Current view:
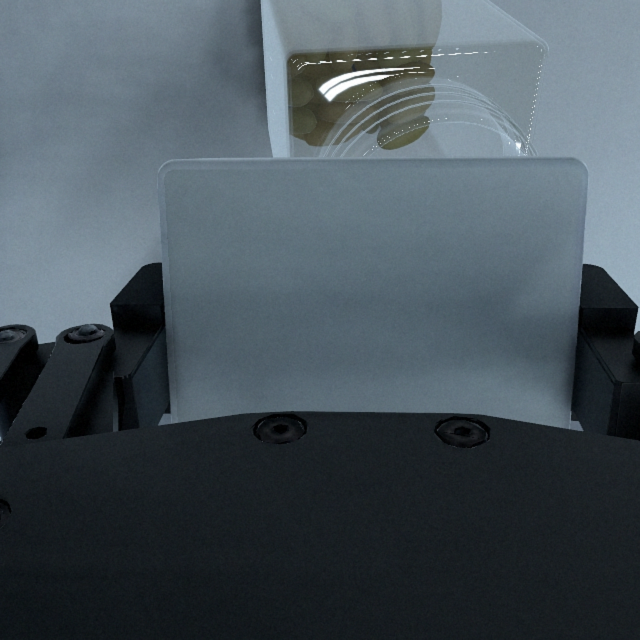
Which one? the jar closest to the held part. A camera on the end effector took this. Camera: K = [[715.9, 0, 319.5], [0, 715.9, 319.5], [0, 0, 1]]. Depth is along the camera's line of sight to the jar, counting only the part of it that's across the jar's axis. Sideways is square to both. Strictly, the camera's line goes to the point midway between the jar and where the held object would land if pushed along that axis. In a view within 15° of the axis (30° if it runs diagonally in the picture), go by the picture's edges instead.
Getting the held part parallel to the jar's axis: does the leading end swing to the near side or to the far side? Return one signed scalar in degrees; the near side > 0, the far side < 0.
26
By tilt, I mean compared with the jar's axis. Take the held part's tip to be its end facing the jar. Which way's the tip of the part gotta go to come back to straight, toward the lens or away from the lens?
Toward
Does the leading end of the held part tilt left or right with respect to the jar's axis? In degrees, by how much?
Right, 1°
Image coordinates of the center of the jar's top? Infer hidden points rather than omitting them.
(438, 224)
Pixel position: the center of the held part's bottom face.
(368, 325)
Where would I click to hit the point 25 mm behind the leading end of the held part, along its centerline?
(366, 366)
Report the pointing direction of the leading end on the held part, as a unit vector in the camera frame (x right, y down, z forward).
[0.07, -0.23, 0.97]
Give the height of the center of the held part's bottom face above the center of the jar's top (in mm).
26 mm
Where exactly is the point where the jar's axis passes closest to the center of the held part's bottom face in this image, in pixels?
(477, 297)
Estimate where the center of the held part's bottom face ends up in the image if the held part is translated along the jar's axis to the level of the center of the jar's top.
(345, 247)
